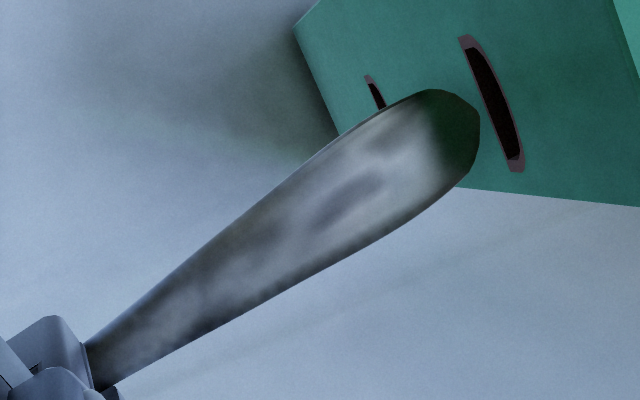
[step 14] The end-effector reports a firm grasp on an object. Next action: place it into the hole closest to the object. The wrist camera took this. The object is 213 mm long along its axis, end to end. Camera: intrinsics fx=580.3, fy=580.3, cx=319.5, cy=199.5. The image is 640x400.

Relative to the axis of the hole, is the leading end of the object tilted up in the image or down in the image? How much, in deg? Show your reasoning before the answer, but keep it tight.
Leading end at (475, 113)
50 mm back along its center line: (271, 248)
If it were straight, that would be at (252, 225)
The difference has a component of 28.1 px down in the image
At about 5.56 px/mm, that's 28.1 / 5.56 = 5.1 mm
Its rear end leans asin(5.1 / 50) = 6° that way, so its leading end points up in the image
Answer: up, 6°
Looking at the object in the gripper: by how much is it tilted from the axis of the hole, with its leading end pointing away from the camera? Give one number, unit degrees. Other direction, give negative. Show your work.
If it were straight, the object would be seen about 62° from end-on
It's seen about 55° from end-on
Its rear end leans 62 - 55 = 7° closer to the camera, so its leading end points farther from the camera
Answer: 7
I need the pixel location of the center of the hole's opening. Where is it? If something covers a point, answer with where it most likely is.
(496, 104)
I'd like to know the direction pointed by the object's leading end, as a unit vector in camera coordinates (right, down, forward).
[0.80, -0.52, 0.30]
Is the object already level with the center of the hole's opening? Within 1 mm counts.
no
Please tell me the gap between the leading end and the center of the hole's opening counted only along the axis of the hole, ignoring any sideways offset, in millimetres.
5.1 mm
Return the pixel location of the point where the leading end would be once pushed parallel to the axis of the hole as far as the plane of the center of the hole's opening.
(496, 102)
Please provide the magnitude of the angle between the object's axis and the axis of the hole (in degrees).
9°
